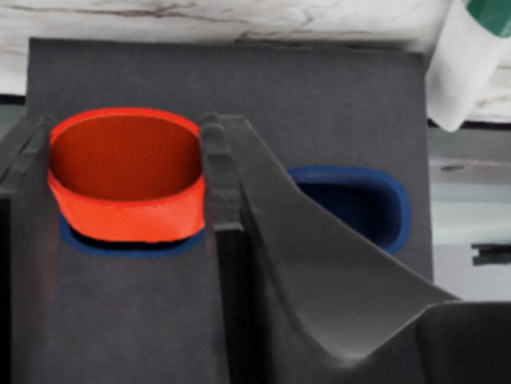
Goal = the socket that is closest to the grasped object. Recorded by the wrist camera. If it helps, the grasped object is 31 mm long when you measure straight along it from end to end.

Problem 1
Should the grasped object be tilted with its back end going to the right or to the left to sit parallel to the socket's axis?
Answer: Right
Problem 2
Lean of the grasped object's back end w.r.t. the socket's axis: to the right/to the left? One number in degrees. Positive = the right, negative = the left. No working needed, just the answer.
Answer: -5
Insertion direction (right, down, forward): [-0.08, 0.23, 0.97]
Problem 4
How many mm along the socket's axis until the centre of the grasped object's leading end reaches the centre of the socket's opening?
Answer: Hard to tell when looking along the axis: about 10 to 30 mm. A side view would settle it.
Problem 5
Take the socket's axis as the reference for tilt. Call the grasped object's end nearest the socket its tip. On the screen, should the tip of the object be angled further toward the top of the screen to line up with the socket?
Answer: Yes
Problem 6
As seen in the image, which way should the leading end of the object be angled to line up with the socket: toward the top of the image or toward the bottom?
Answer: top
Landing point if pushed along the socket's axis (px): [134, 208]
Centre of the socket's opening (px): [132, 208]
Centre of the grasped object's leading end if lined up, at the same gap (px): [135, 194]
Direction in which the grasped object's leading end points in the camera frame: [0.00, 0.30, 0.96]
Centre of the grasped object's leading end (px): [138, 195]
